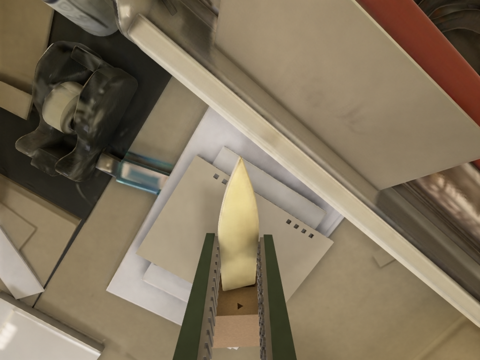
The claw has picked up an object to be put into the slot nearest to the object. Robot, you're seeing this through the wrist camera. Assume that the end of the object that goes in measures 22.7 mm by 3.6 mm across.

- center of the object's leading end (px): (238, 285)
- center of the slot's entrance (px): (238, 284)
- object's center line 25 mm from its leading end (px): (238, 263)
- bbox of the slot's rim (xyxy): [221, 280, 256, 288]
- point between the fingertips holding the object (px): (238, 251)
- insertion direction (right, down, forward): [0.02, 0.86, 0.51]
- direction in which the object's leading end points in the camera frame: [0.00, 0.83, 0.56]
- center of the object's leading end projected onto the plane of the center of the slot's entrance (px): (238, 286)
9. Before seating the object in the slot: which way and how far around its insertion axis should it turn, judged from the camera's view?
clockwise 12.1°
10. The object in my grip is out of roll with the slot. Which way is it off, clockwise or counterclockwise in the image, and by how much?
Counterclockwise, by 12.1°.
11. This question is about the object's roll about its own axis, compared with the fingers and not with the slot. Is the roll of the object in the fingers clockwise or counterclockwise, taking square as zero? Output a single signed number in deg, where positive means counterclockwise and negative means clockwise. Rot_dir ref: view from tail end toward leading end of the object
15.4
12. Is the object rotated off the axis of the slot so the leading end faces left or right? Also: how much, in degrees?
1.0° left
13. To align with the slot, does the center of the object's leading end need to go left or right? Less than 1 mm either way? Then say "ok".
ok
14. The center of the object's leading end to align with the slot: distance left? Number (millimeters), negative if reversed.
0
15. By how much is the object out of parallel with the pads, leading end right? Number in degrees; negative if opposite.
0.2
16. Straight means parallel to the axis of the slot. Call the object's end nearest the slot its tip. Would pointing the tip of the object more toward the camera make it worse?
No
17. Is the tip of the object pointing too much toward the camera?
No
